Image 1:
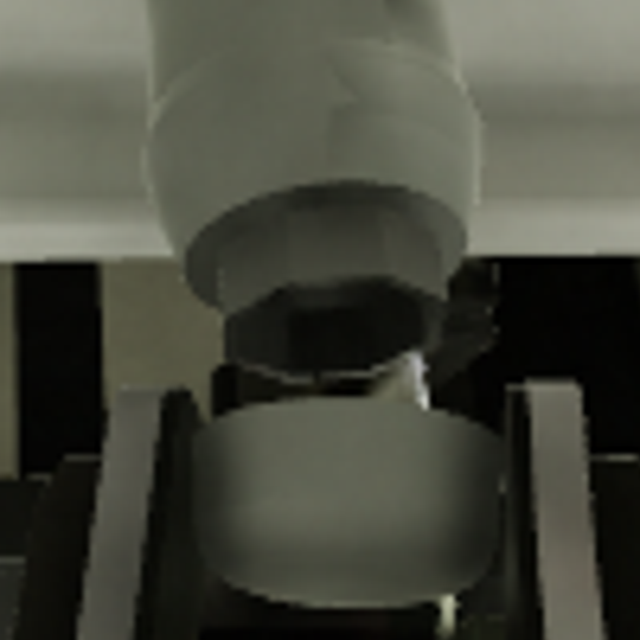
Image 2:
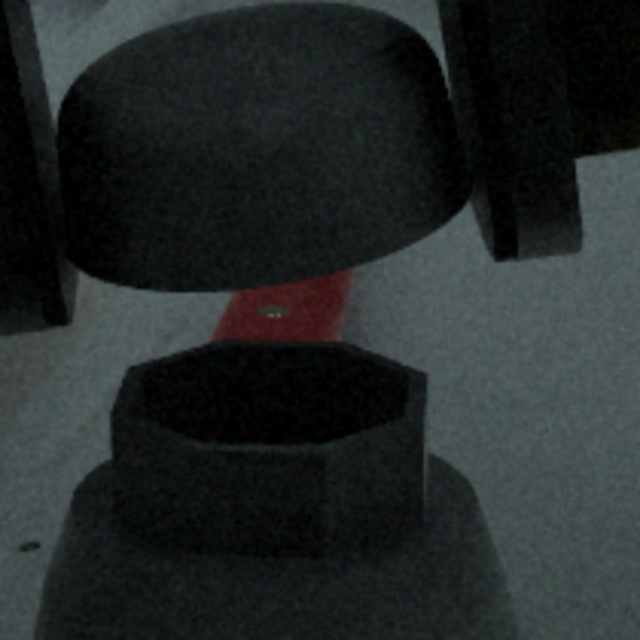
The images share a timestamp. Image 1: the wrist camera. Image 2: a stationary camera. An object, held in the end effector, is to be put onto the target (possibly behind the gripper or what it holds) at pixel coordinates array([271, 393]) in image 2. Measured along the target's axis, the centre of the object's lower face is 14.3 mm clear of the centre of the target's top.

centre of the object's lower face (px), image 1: (348, 453)
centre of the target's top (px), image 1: (335, 332)
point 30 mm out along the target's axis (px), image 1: (370, 618)
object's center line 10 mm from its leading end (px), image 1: (346, 555)
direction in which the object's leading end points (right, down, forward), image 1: [0.03, -0.87, 0.48]
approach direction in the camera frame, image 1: [-0.10, -0.84, 0.54]
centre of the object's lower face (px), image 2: (266, 207)
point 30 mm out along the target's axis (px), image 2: (265, 8)
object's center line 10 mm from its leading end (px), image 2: (244, 82)
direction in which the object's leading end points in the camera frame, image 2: [0.18, 0.92, 0.34]
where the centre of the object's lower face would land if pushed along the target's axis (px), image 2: (269, 385)
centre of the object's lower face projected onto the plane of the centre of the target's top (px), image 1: (332, 325)
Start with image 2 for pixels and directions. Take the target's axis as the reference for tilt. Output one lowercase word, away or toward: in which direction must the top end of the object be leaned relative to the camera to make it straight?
away
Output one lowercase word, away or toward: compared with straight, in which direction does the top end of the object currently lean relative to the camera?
toward
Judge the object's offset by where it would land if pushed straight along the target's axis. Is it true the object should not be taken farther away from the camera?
Yes
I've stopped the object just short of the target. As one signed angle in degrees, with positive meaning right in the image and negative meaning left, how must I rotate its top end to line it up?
8.1°
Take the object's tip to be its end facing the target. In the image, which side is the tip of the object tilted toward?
Right
